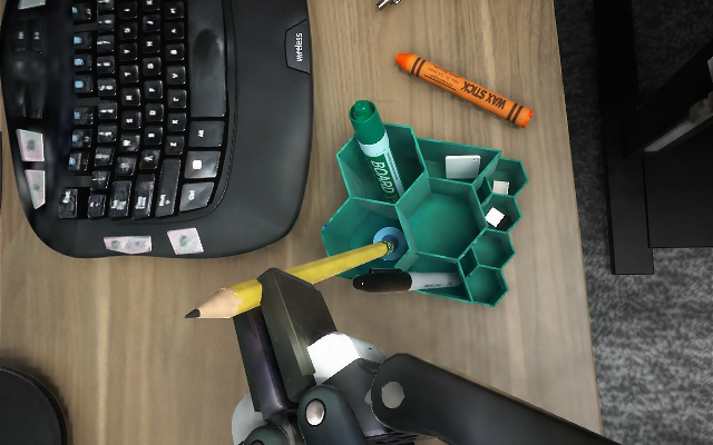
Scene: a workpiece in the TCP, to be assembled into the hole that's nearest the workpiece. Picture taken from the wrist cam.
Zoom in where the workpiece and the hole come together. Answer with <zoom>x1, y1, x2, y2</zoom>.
<zoom>350, 180, 470, 300</zoom>
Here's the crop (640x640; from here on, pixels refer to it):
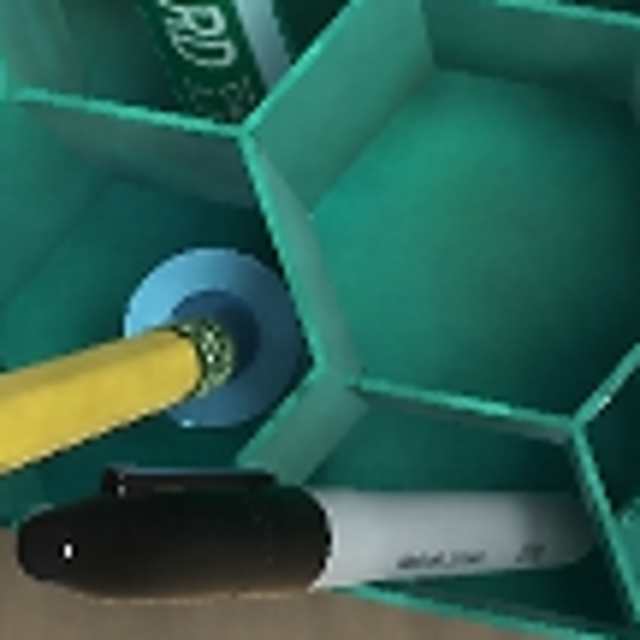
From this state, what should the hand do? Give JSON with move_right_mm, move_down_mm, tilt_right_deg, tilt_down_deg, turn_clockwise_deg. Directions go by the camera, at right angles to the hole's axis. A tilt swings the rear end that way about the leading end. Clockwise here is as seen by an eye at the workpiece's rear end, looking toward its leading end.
{"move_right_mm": -9.9, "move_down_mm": -8.1, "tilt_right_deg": 7, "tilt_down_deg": -8, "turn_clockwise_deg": 0}
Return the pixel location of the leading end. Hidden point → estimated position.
[200, 353]
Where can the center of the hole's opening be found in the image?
[211, 337]
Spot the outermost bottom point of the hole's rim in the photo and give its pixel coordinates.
[212, 385]
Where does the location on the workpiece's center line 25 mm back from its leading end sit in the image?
[135, 376]
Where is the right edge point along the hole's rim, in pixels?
[260, 336]
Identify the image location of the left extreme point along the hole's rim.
[164, 337]
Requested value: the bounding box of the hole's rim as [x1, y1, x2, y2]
[164, 289, 259, 385]
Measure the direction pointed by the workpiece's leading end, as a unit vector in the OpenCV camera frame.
[0.30, -0.04, 0.95]
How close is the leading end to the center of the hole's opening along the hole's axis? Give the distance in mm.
Can't tell exactly from nearly end-on: about 79 to 117 mm. A side view would settle it.
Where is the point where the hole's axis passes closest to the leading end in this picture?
[104, 275]
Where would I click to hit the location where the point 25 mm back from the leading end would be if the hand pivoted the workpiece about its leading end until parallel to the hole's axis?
[166, 336]
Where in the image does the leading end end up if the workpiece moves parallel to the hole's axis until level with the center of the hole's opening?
[285, 396]
